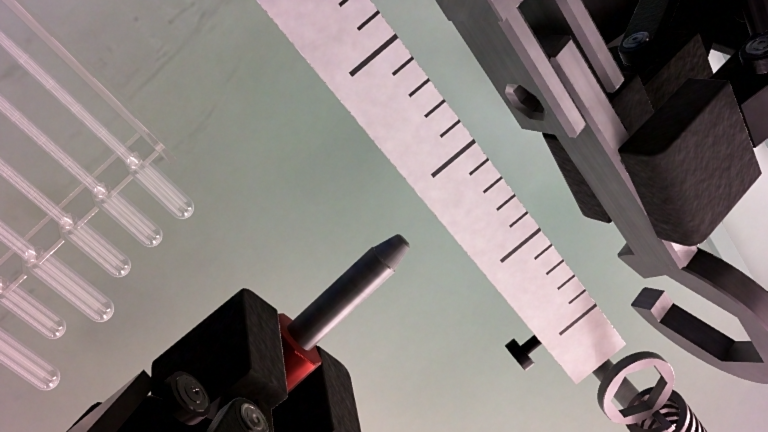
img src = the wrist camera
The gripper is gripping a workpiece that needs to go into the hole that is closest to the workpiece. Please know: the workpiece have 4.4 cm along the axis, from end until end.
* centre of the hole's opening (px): (525,102)
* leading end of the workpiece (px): (404,239)
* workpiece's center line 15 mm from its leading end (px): (331,307)
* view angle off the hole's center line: 64°
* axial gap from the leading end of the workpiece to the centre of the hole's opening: 24.8 mm
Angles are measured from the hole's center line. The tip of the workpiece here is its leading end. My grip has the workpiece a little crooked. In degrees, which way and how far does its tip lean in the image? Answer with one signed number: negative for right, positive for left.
-6°
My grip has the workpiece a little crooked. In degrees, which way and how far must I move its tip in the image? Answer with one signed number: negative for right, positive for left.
6°
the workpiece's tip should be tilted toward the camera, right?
no
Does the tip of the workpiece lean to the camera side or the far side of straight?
It leans to the camera side, by 21°.
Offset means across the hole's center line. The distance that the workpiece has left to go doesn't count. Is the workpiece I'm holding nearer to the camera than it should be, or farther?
It's farther than it should be.
